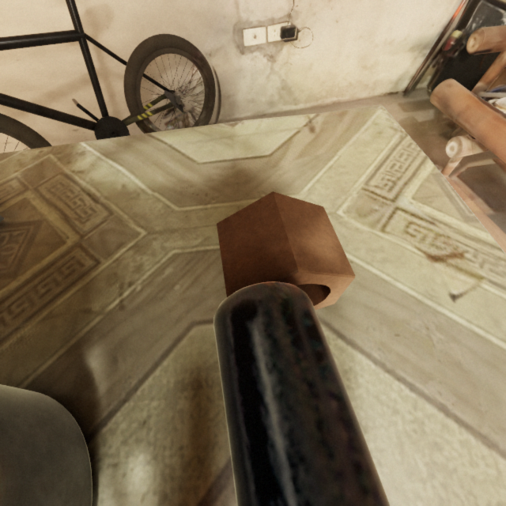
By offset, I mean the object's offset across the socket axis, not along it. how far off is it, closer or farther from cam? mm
closer, 18 mm
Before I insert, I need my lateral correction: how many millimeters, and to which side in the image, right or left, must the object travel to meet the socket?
9 mm, right
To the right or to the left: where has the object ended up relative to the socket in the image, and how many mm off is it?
To the left, 9 mm
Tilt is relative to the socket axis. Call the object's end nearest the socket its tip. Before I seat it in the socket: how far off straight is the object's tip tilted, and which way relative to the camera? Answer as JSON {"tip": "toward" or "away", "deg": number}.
{"tip": "away", "deg": 2}
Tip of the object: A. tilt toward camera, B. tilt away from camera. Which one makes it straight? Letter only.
A
